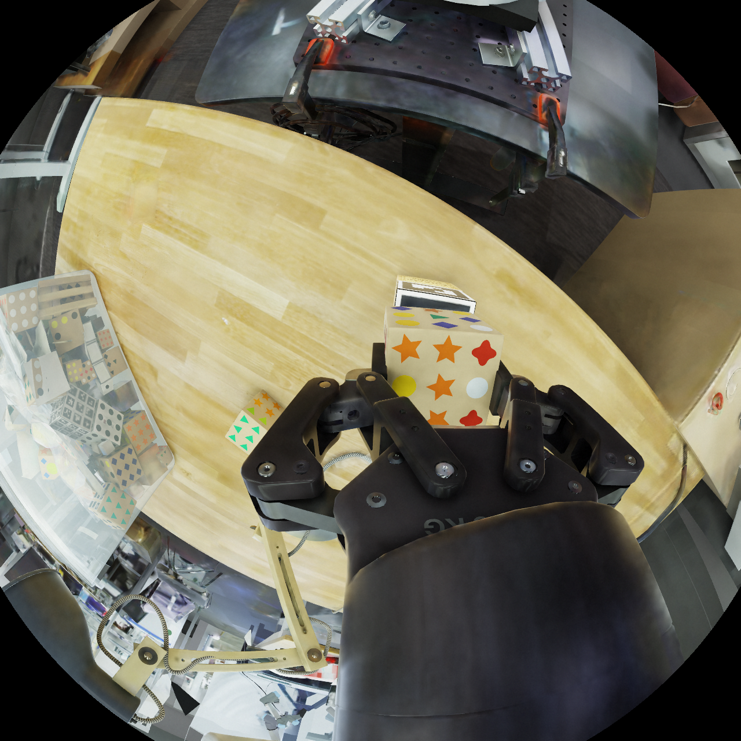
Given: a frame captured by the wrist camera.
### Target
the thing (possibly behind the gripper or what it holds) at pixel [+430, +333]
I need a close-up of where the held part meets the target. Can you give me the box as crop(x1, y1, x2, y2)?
crop(310, 250, 520, 460)
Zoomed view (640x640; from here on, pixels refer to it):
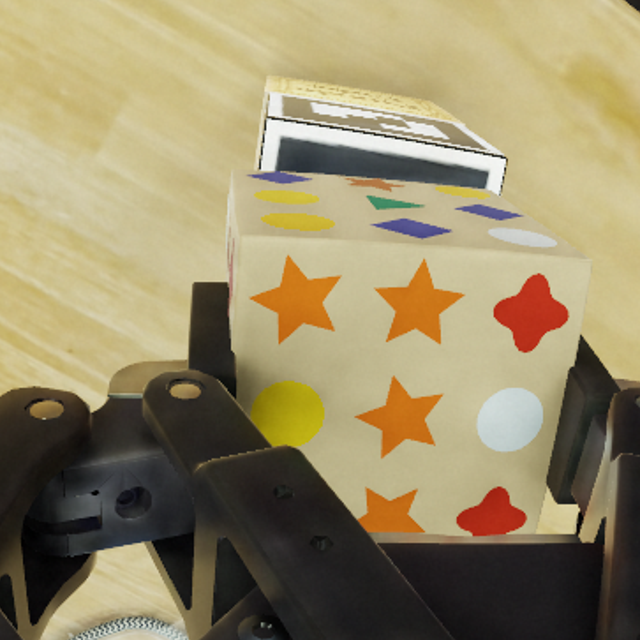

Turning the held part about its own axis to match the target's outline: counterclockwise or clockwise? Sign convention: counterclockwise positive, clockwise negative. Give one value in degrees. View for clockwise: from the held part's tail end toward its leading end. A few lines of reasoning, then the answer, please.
Across its leading end, its midline runs from [223, 298] to [476, 313]
Matched to the target, that would run from [224, 289] to [475, 322]
So it's rolled about 4° counterclockwise
Answer: -4

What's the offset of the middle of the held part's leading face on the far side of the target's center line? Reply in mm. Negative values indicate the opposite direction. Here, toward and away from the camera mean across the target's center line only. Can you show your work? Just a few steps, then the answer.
Leading end at [353, 305], target at [368, 254]
Gap along the axis ≈ 11.2 mm
Pushed straight on, it lands at [349, 289]
Its miss has a component of 28.9 px away from the camera
Scale that way ≈ 4.18 px/mm
Offset = 28.9 / 4.18 = 6.9 mm
Answer: 6.9

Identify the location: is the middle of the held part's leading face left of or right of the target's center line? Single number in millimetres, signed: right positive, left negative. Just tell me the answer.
-6.4

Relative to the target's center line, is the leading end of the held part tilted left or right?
Left

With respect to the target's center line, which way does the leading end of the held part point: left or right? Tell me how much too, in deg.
Left, 4 deg

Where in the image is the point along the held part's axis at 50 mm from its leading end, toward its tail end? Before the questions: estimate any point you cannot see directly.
[394, 399]

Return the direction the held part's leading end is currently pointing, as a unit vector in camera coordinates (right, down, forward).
[0.03, -0.38, 0.93]

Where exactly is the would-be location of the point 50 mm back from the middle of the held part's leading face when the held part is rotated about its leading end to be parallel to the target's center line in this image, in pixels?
[374, 404]
